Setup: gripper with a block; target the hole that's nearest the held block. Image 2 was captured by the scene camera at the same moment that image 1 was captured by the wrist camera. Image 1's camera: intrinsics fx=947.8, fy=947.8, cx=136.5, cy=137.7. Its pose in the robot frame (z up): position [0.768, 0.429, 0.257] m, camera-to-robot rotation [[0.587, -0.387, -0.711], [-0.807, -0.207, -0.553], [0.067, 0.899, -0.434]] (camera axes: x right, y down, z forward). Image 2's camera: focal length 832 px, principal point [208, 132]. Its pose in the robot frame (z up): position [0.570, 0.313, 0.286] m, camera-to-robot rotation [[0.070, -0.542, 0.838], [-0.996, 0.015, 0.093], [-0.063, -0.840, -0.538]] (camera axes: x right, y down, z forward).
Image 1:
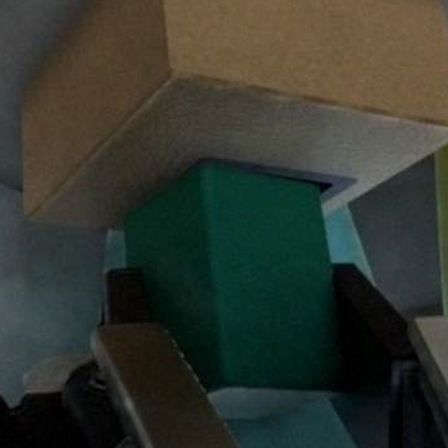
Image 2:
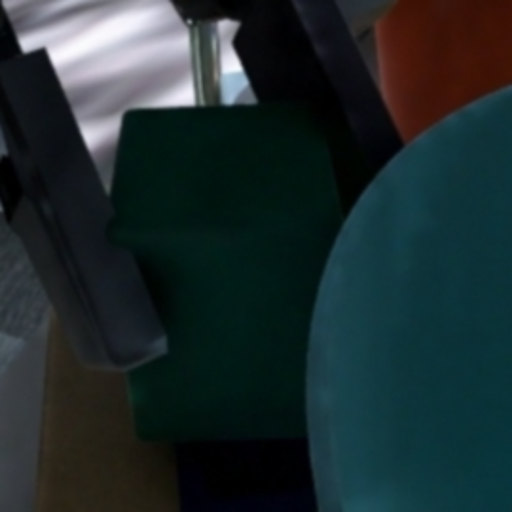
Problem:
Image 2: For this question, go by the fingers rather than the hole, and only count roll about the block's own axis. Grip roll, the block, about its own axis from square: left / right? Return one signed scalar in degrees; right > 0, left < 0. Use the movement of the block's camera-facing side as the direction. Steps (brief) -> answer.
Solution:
Across its leading end, its midline runs from [141, 368] to [323, 361]
Square in the fingers, that would run from [148, 402] to [309, 330]
So it's rolled about 27° left
Final answer: -27

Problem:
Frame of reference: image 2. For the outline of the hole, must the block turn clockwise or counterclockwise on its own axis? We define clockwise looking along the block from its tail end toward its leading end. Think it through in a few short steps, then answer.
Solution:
Across its leading end, its midline runs from [141, 368] to [323, 361]
Matched to the hole, that would run from [141, 375] to [322, 354]
So it's rolled about 6° clockwise
Final answer: counterclockwise

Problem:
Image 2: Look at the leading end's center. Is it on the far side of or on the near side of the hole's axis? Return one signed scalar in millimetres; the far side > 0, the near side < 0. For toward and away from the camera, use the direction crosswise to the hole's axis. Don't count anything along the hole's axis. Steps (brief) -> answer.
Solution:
Image 2: leading end at [232, 365], hole at [292, 401]
Image 1: leading end at [218, 198], hole at [236, 202]
Let g be the gap along the axis, d the offset away from image 2's camera, and s the offset to the right in image 2
s ≈ -8.2 mm
In image 2 it looks 4.7 mm out along the axis: 0.63 g + 0.77 d + 0.04 s = 4.7
In image 1 it looks -1.0 mm out along the axis: 0.93 g - 0.27 d + 0.24 s = -1.0
Solving: g = 2.4 mm, d = 4.6 mm
Final answer: 4.6

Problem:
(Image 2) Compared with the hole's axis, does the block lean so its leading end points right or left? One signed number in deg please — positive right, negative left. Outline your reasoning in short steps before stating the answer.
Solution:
Leading end at [232, 365]
30 mm back along its center line: [223, 197]
If it were straight, that would be at [220, 196]
The difference has a component of 2.5 px right
At about 8.14 px/mm, that's 2.5 / 8.14 = 0.3 mm
Its tail end leans asin(0.3 / 30) = 1° that way, so its leading end points left
Final answer: -1
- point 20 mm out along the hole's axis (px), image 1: [249, 306]
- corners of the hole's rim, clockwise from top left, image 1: [141, 220], [210, 165], [336, 184], [258, 233]
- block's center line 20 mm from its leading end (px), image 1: [231, 308]
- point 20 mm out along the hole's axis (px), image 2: [290, 295]
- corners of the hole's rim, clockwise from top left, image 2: [188, 341], [361, 320], [416, 472], [206, 500]
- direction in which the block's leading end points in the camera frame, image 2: [0.05, 0.84, 0.54]
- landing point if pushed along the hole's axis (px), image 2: [232, 376]
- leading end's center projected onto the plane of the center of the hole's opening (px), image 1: [217, 186]
